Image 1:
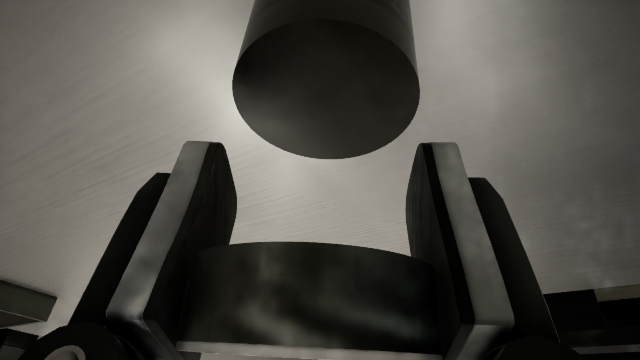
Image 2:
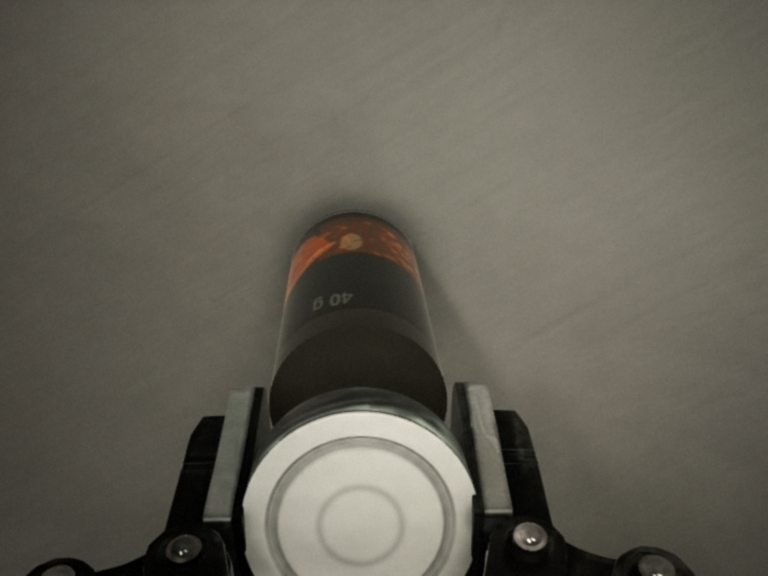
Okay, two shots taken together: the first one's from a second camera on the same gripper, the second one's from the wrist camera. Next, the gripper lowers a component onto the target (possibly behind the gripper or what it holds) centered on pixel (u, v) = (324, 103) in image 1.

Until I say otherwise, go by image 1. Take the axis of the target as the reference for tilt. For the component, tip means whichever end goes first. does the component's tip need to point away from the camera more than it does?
yes
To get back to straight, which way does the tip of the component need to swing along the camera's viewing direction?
Away from the camera
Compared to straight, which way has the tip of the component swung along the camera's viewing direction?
Toward the camera
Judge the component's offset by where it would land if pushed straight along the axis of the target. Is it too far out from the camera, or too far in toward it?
Too far out from the camera, 3.5 mm.
